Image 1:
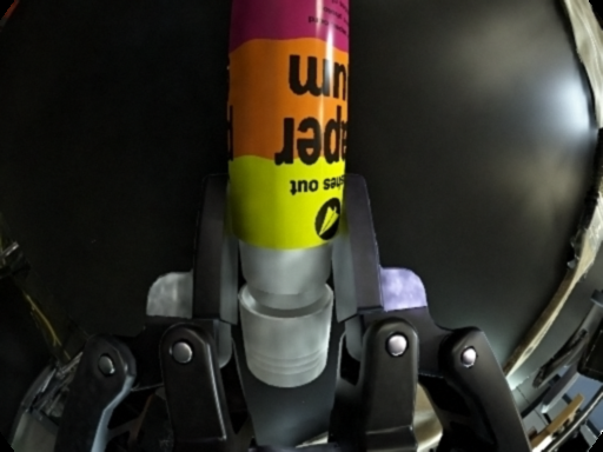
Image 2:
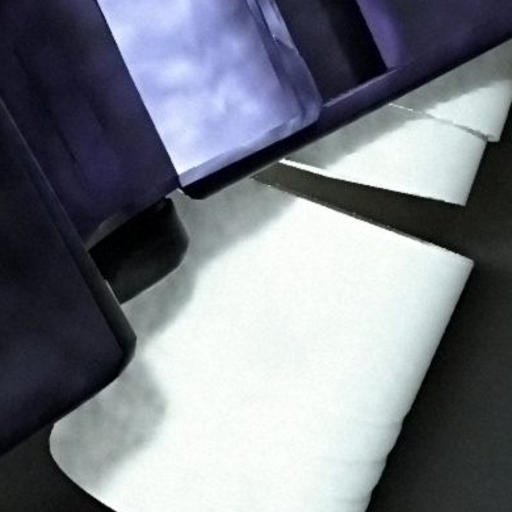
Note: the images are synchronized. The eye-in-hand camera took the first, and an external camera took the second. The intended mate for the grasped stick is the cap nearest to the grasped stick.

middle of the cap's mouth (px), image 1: (285,292)
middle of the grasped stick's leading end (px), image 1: (286,285)
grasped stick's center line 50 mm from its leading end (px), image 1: (287,116)
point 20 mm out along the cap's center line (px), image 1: (286,232)
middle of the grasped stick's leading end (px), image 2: (327,176)
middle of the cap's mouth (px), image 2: (313,200)
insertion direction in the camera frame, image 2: [-0.35, 0.91, 0.21]
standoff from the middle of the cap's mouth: 2.4 mm
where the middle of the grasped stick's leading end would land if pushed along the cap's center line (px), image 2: (317,201)
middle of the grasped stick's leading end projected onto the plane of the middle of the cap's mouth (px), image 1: (286,291)

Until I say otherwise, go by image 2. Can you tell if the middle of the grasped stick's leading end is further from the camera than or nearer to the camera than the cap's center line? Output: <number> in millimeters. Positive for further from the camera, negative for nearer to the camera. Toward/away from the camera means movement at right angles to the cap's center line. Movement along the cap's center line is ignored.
-0.1
